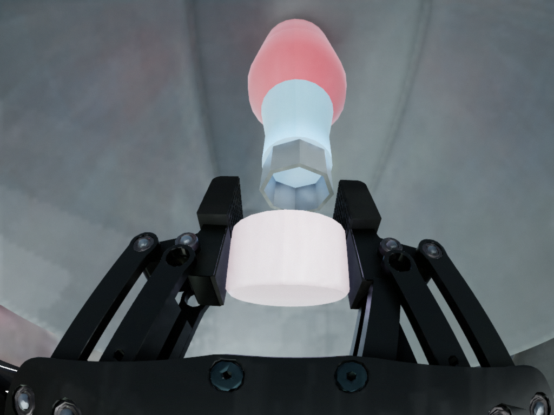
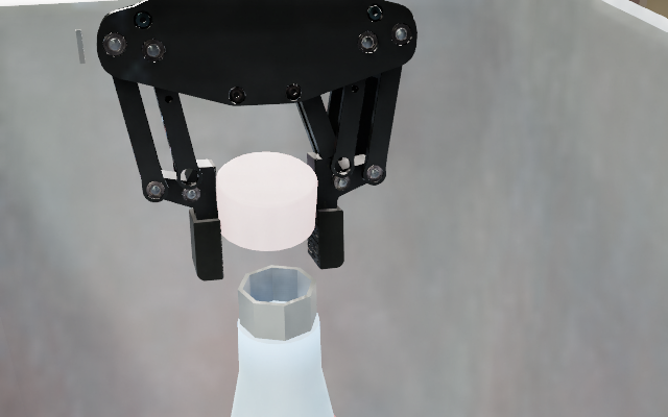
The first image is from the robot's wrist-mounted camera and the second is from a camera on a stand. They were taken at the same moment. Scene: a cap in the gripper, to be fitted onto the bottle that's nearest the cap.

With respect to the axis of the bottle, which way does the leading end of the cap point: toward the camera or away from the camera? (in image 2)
away

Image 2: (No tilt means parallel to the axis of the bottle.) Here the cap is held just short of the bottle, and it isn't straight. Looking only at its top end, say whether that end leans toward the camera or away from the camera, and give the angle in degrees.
Toward the camera, 9°

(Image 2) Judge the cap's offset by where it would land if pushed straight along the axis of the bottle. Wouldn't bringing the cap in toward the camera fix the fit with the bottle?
Yes

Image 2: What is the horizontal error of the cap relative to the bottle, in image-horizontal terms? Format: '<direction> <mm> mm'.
left 2.7 mm

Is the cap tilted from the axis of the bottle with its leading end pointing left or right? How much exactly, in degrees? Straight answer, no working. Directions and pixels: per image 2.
left, 3°

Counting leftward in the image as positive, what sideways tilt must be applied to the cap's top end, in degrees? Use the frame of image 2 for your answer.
3°

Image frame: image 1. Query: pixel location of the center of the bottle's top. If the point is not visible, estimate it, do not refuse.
(297, 191)

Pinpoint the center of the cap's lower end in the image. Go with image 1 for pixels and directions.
(288, 238)

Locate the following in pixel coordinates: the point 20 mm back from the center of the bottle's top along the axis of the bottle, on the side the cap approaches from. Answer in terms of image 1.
(296, 243)

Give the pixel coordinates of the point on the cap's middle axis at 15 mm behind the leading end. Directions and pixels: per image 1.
(287, 294)

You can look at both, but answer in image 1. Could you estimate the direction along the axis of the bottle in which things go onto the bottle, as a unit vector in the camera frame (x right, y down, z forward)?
[0.06, -0.76, 0.64]

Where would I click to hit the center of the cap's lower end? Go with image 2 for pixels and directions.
(266, 220)

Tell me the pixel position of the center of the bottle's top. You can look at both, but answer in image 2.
(277, 284)

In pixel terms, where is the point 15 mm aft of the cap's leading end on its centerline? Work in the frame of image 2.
(267, 179)

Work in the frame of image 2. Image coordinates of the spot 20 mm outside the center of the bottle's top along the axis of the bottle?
(275, 228)

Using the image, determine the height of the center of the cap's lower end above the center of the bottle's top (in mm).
20.8 mm

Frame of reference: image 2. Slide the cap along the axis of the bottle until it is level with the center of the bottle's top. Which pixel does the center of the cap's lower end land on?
(268, 279)

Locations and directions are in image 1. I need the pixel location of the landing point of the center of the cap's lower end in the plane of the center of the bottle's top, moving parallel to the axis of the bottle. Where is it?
(290, 183)
